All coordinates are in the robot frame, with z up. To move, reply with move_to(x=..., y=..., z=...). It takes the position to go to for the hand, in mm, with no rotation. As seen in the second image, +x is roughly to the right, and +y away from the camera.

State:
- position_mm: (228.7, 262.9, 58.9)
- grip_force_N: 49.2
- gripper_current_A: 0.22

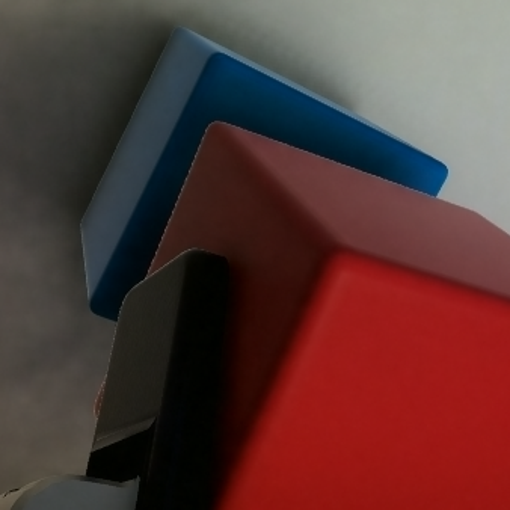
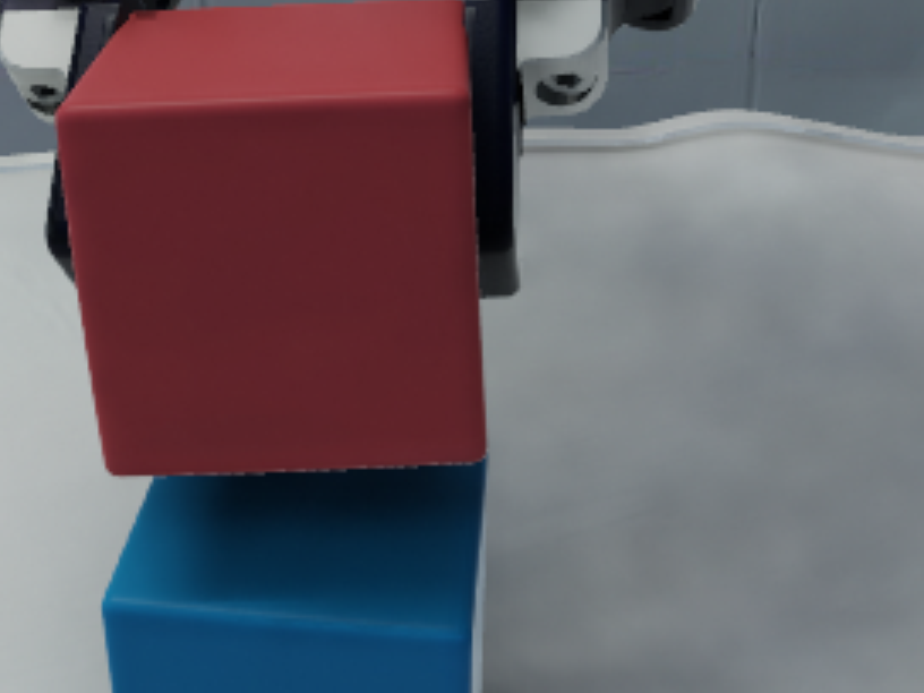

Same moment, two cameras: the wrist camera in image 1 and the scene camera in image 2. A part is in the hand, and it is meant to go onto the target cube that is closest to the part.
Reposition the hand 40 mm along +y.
move_to(x=228.7, y=302.9, z=58.9)
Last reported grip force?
49.2 N
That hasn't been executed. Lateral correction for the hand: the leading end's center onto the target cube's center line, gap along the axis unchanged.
move_to(x=229.4, y=257.5, z=58.9)
